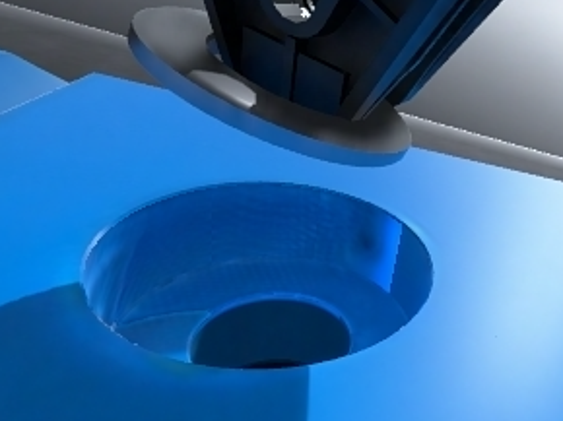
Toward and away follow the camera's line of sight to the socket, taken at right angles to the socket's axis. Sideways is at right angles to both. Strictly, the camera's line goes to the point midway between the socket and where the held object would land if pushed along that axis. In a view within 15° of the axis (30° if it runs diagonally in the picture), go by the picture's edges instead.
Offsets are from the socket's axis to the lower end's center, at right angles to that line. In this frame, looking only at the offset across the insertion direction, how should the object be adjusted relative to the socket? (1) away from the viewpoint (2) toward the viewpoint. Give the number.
2
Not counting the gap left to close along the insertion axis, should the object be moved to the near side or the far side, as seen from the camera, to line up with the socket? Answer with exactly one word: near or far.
near
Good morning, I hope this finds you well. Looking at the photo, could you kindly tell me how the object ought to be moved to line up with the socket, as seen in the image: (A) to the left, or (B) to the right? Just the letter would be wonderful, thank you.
B
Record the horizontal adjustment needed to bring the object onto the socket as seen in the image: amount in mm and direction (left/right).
0.9 mm right
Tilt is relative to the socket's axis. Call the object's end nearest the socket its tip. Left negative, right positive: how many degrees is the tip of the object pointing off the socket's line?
-17°
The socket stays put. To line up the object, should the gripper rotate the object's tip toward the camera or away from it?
Rotate the tip 2° away from the camera.
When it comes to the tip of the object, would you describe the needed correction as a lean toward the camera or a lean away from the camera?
Away
